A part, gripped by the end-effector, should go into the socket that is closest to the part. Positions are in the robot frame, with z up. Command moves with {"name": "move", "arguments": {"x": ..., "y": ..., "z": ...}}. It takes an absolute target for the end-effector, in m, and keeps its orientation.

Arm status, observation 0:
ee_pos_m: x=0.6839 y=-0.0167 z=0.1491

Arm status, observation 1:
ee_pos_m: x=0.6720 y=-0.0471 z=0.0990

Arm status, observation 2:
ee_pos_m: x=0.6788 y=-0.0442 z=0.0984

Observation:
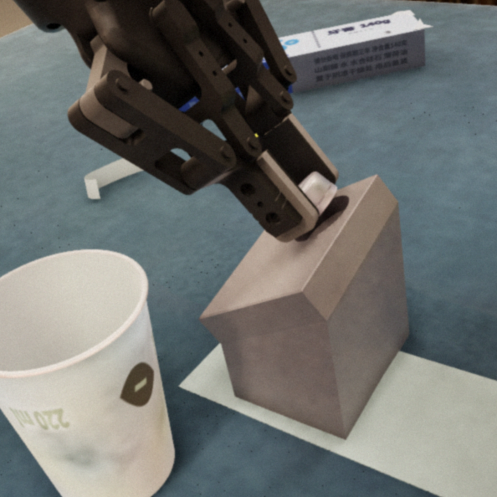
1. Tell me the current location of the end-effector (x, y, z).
x=0.6788 y=-0.0442 z=0.0984
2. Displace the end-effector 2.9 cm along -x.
{"name": "move", "arguments": {"x": 0.6498, "y": -0.0442, "z": 0.0984}}
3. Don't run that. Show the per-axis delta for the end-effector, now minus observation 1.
x=0.0068 y=0.0029 z=-0.0006
